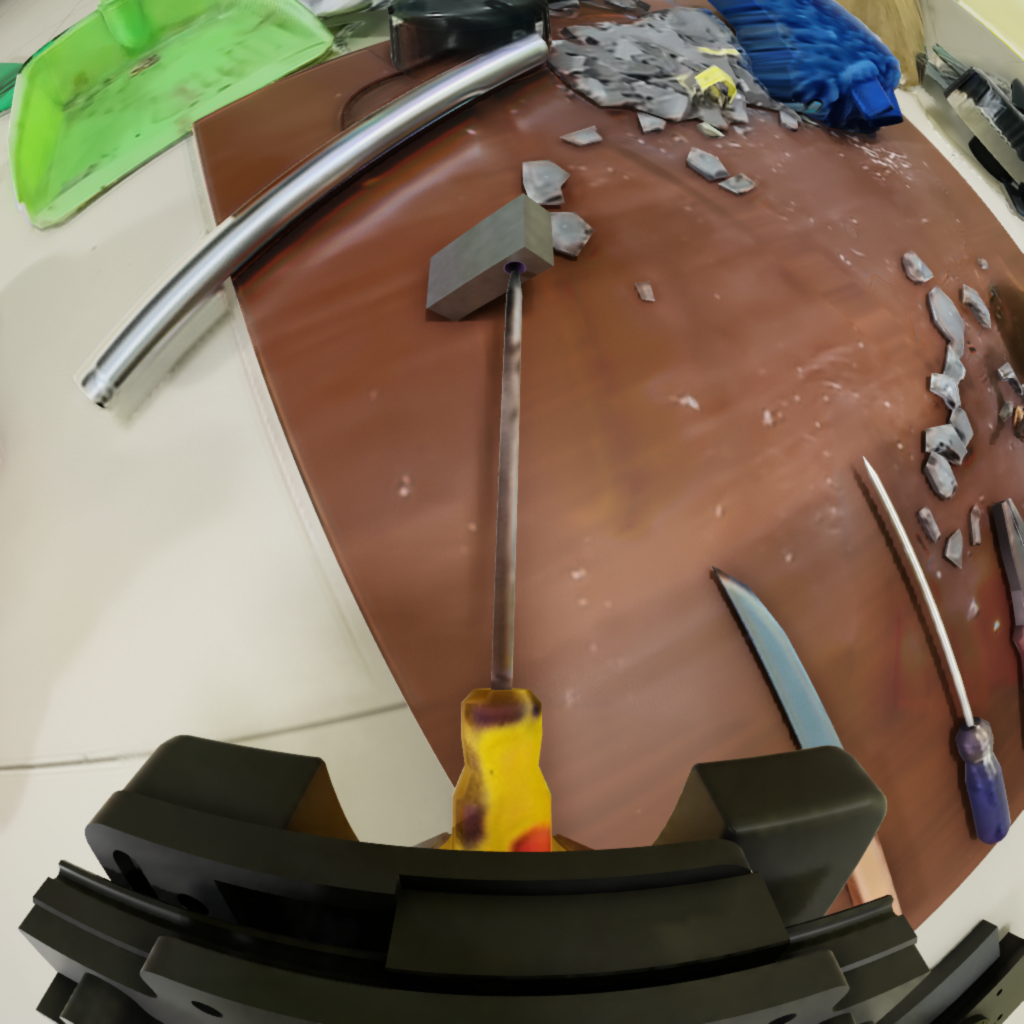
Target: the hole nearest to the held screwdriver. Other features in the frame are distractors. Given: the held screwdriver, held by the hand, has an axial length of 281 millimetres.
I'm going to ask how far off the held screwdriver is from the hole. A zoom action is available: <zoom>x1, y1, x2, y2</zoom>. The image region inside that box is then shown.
<zoom>470, 250, 570, 350</zoom>
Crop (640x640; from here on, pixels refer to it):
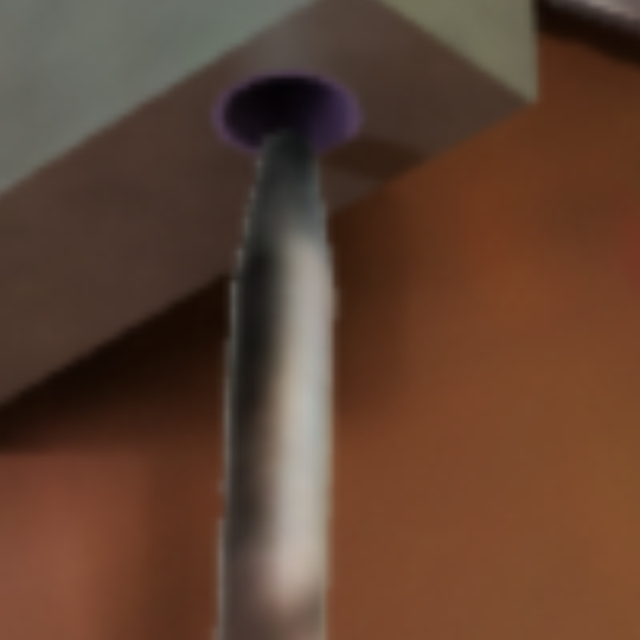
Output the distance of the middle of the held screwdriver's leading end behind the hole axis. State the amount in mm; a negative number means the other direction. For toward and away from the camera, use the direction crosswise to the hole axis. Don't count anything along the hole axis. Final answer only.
+1.8
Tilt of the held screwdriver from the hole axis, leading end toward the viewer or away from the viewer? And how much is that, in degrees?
away, 4°
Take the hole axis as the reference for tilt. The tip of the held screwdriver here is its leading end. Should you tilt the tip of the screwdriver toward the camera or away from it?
toward
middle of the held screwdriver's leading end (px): (287,147)
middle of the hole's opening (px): (287,115)
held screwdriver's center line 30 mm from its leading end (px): (286,535)
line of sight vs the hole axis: 51°
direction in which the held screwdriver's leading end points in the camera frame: [0.00, -0.96, 0.28]
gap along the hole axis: 1.1 mm
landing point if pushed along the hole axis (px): (287,133)
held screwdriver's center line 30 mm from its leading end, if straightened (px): (291,557)
